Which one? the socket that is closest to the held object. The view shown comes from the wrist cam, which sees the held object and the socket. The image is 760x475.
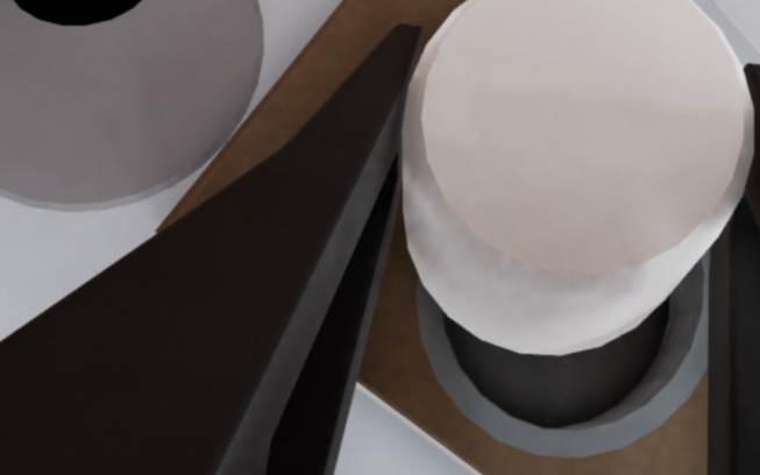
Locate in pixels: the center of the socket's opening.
(574, 283)
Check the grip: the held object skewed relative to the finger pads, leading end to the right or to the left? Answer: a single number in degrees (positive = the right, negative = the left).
0
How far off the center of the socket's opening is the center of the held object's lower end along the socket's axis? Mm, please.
Unclear from nearly end-on: roughly 18 to 35 mm. A look from the side would settle it.
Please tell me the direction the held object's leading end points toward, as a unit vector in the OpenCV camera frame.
[-0.06, 0.44, 0.90]
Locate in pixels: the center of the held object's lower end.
(551, 199)
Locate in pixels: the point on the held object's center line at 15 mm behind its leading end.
(566, 158)
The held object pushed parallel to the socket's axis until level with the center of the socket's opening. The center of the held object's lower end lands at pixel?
(526, 225)
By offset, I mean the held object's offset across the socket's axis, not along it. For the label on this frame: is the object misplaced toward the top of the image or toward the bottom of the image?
Top
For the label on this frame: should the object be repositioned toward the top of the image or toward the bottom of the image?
Bottom
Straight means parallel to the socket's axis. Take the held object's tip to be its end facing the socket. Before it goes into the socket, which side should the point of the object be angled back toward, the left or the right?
It should be angled back toward the left.
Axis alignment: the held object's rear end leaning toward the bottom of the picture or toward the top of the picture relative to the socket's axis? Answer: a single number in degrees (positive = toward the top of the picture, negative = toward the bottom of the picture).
+7
